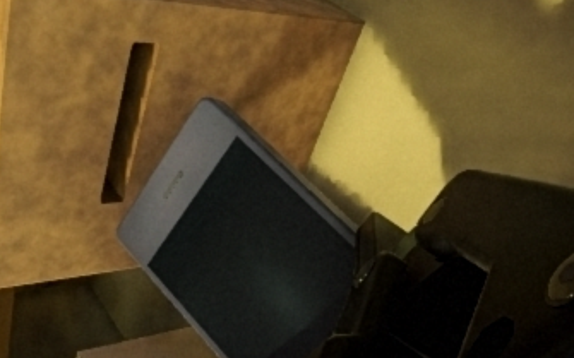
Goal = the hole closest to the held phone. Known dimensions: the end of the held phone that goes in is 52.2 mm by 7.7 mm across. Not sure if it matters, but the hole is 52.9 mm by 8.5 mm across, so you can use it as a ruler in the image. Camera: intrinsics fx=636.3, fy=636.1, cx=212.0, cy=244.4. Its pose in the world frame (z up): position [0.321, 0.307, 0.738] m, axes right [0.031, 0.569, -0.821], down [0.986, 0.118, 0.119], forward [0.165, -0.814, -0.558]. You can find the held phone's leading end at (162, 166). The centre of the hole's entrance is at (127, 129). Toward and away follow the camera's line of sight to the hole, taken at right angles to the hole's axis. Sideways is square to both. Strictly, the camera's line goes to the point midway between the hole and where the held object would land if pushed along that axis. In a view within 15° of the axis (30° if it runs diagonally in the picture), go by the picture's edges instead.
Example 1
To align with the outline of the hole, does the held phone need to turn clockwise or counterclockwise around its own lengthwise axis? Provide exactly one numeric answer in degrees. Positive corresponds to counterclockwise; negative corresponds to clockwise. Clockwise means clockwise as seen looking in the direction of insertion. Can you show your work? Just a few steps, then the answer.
Across its leading end, its midline runs from (119, 230) to (209, 94)
Matched to the hole, that would run from (136, 226) to (192, 94)
So it's rolled about 17° clockwise
So: 17
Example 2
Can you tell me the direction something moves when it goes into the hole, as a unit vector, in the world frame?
[-0.51, -0.86, 0.00]
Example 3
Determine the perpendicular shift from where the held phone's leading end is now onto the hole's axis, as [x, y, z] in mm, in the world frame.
[-4.1, 2.4, 5.8]
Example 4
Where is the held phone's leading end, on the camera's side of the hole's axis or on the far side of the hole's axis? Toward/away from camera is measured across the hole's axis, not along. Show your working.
Leading end at (162, 166), hole at (127, 129)
Gap along the axis ≈ 13.8 mm
Pushed straight in, it lands at (141, 142)
Its miss has a component of 19.4 px away from the camera
Scale that way ≈ 2.61 px/mm
Offset = 19.4 / 2.61 = 7.4 mm
So: far side
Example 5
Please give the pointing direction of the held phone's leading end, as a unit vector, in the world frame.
[-0.63, -0.73, 0.25]
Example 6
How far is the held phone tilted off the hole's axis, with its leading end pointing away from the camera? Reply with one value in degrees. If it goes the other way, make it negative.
-18
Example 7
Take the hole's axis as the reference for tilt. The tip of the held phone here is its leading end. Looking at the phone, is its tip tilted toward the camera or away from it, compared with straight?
toward
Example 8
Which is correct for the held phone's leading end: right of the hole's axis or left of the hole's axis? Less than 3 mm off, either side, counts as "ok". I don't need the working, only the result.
ok
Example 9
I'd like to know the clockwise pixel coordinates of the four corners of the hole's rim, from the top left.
(132, 41), (159, 43), (123, 202), (99, 204)
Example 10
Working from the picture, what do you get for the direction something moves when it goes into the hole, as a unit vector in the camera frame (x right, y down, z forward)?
[-0.51, -0.60, 0.62]
